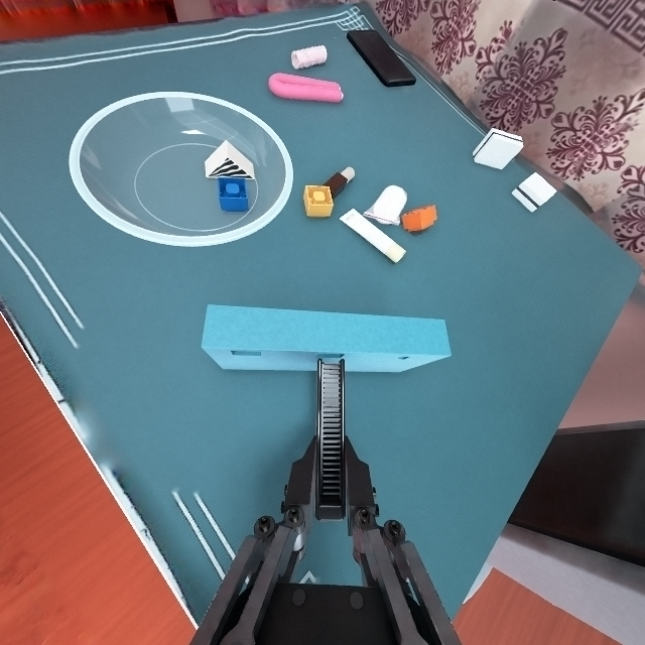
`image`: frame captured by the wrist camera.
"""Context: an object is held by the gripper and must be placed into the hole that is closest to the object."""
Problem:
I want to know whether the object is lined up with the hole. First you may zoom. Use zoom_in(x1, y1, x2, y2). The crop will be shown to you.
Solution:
zoom_in(270, 330, 410, 470)
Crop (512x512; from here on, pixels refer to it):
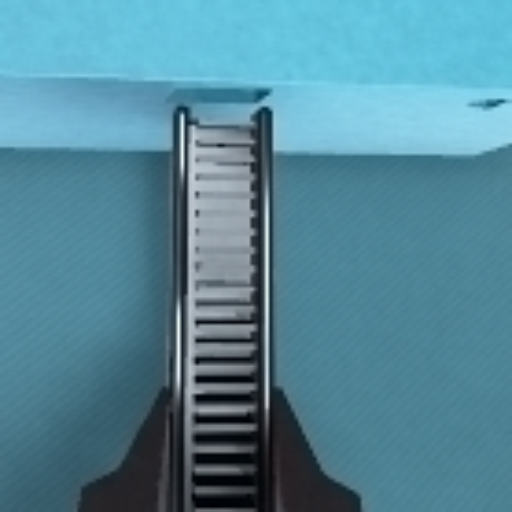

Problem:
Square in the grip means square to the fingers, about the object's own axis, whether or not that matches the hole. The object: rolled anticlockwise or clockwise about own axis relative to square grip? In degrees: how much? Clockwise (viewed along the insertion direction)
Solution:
6° clockwise

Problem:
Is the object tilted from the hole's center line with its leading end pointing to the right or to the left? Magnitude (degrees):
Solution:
2° right

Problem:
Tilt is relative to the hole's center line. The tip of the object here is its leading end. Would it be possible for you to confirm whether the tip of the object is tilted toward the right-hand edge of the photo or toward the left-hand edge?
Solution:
It is tilted toward the right-hand edge.

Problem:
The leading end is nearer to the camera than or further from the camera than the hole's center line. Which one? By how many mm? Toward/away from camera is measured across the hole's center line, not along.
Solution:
Unclear from this view: somewhere between 16.0 mm nearer and 0.0 mm. I'd look again from closer, or from another side.

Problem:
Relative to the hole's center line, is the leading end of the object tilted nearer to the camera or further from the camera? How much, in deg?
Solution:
6° nearer

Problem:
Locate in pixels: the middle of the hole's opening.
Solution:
(218, 95)

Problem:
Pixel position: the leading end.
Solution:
(221, 108)

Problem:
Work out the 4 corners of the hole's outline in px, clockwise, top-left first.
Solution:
(177, 86), (274, 89), (256, 104), (164, 101)

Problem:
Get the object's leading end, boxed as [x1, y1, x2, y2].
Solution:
[172, 104, 273, 112]

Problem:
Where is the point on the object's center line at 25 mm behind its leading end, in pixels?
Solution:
(220, 230)

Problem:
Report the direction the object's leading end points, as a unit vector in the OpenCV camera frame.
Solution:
[0.01, -0.97, 0.25]

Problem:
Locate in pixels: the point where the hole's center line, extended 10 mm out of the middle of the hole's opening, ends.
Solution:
(219, 141)

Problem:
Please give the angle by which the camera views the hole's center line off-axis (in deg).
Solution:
78

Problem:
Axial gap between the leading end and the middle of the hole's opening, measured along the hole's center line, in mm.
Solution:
3.5 mm

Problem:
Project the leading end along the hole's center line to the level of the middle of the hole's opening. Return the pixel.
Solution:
(220, 92)
